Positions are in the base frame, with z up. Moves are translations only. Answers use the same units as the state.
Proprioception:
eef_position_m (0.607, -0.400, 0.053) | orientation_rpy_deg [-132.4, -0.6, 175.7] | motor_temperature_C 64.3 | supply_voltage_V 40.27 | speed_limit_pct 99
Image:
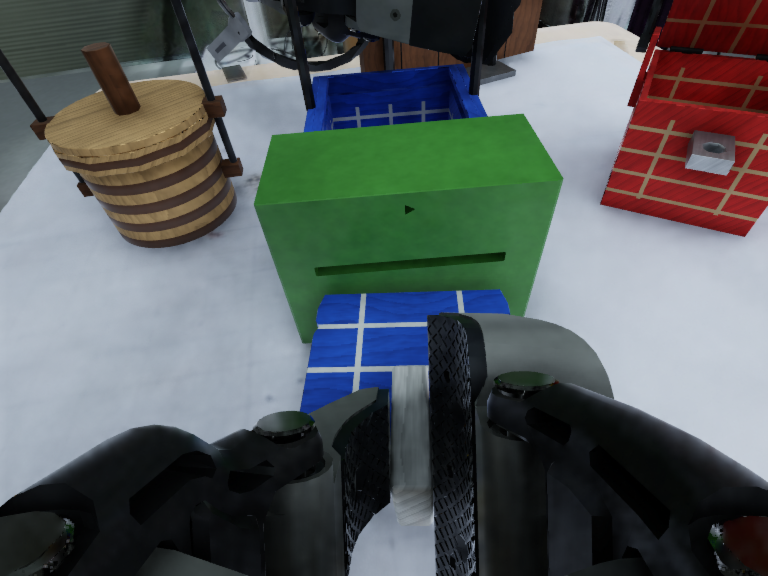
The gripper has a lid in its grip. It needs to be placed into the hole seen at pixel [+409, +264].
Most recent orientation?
[-132.4, -0.6, 175.7]
